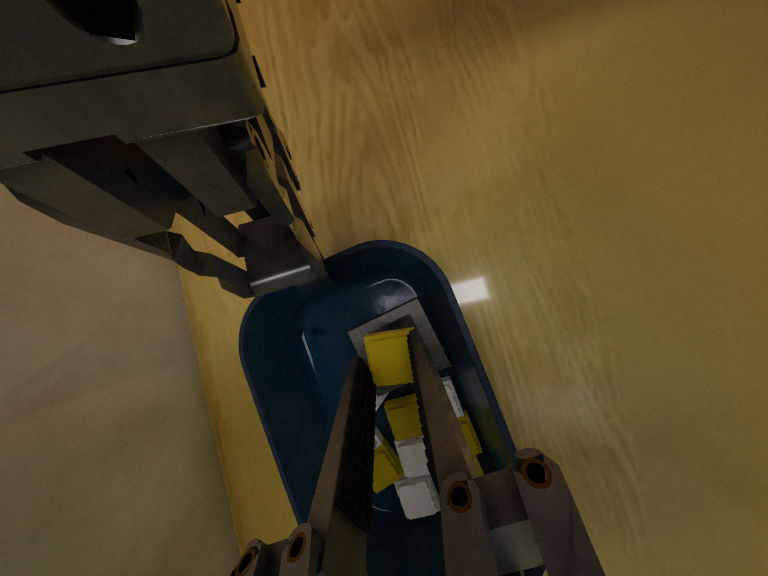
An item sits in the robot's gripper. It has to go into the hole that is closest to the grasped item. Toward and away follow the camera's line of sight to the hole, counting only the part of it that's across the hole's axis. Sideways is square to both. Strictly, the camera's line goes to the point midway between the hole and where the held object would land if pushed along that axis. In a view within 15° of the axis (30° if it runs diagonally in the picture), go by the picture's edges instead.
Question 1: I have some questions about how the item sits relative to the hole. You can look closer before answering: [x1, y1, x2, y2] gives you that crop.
[320, 260, 460, 400]
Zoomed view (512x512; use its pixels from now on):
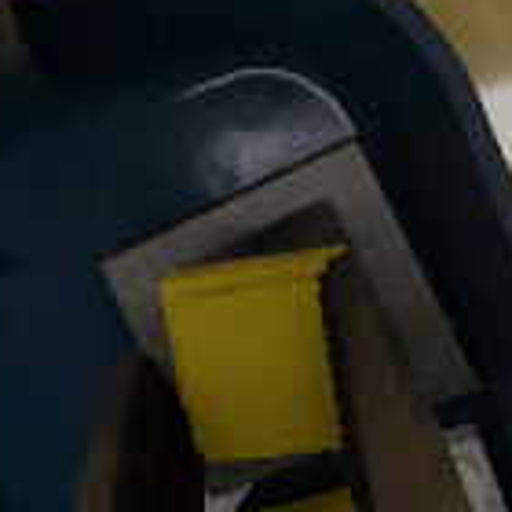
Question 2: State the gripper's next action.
Roll the item 16° anticlockwise, as seen from its back end. Then guide it straight in.
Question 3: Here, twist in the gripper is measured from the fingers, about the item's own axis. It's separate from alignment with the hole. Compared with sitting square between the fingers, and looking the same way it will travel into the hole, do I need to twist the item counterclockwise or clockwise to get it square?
counterclockwise
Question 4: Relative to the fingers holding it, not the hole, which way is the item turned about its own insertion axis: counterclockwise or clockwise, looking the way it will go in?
Clockwise
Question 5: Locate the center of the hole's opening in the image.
[289, 309]
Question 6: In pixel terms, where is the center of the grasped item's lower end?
[273, 344]
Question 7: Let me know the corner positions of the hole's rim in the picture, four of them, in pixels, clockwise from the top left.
[177, 267], [327, 195], [406, 354], [251, 422]
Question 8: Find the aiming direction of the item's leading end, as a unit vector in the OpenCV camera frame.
[0.18, -0.02, 0.98]
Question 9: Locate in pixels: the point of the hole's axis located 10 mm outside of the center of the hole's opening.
[283, 322]
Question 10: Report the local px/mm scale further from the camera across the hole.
4.6
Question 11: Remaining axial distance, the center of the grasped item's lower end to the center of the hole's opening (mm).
Hard to tell at this size: roughly 23 to 43 mm. A closer look would settle it.
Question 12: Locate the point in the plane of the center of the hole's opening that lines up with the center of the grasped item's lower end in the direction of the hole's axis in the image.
[291, 302]
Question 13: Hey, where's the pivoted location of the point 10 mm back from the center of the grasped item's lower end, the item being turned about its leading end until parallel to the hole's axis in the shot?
[265, 362]
